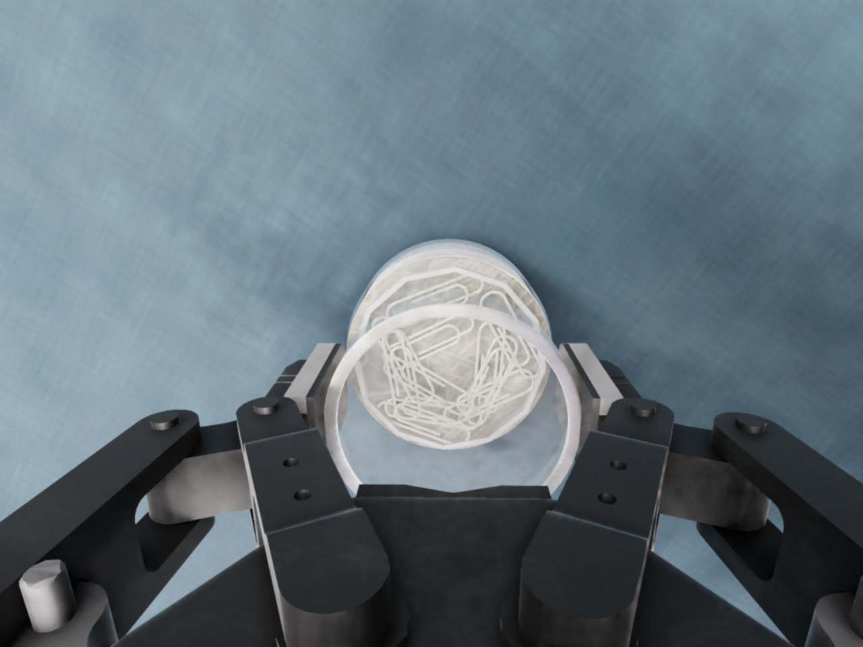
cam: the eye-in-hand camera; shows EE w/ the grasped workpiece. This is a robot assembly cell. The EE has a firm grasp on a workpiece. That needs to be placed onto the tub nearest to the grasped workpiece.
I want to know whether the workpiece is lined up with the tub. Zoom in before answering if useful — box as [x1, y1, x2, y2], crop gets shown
[270, 220, 620, 570]
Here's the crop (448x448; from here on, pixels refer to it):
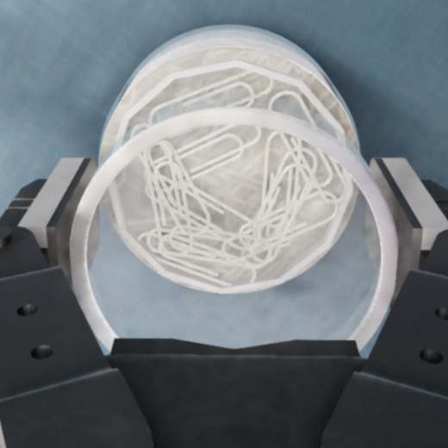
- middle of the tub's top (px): [229, 182]
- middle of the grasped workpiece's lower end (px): [232, 237]
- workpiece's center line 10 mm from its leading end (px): [232, 261]
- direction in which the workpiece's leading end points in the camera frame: [0.03, -0.31, 0.95]

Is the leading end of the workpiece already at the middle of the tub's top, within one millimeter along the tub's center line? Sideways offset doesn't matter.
no
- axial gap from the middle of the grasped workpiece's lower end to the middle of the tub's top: 15.0 mm
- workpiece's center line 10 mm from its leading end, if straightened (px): [233, 260]
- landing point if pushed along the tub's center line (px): [231, 209]

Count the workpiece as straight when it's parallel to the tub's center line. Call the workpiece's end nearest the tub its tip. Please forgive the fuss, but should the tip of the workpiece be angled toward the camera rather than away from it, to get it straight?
No

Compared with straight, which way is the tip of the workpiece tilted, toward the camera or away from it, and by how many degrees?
Toward the camera, 2°

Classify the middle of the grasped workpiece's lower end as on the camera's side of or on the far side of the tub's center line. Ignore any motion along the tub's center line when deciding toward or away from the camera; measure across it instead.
far side

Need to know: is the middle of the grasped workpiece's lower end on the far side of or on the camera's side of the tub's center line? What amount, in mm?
far side, 6.2 mm
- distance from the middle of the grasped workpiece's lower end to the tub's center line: 6.2 mm
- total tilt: 2 degrees
